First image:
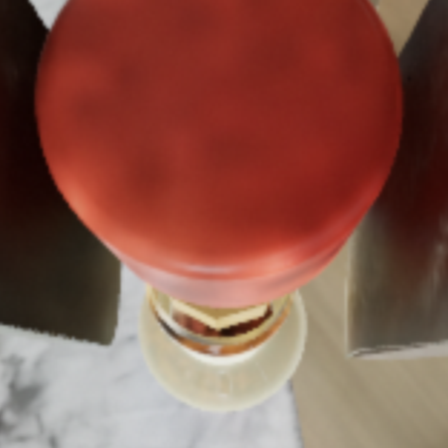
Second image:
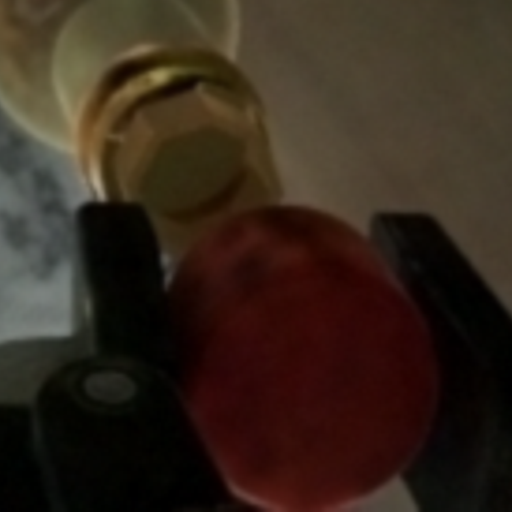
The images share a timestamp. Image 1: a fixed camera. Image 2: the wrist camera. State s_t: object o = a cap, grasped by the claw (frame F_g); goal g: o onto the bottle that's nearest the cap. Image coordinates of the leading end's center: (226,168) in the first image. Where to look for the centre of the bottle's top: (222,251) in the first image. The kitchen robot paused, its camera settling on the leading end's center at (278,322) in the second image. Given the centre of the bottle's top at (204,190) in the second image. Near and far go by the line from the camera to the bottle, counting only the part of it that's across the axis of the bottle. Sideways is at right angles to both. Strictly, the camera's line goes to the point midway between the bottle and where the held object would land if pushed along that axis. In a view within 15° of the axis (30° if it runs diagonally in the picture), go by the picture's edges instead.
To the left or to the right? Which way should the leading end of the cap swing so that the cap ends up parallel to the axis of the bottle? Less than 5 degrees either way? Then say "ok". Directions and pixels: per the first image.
ok
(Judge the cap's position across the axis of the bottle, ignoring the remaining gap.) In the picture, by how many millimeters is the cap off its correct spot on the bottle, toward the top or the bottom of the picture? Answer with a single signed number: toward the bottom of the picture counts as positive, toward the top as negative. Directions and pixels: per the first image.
+2 mm
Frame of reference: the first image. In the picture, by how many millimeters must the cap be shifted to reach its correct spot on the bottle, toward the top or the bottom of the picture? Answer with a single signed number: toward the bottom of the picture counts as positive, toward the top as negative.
-2 mm
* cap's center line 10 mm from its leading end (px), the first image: (224,113)
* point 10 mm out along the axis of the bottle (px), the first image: (221,230)
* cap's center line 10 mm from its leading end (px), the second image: (305,372)
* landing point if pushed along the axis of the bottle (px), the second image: (210,203)
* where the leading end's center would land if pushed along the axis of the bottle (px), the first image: (227,262)
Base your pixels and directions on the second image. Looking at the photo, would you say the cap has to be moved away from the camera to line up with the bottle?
No
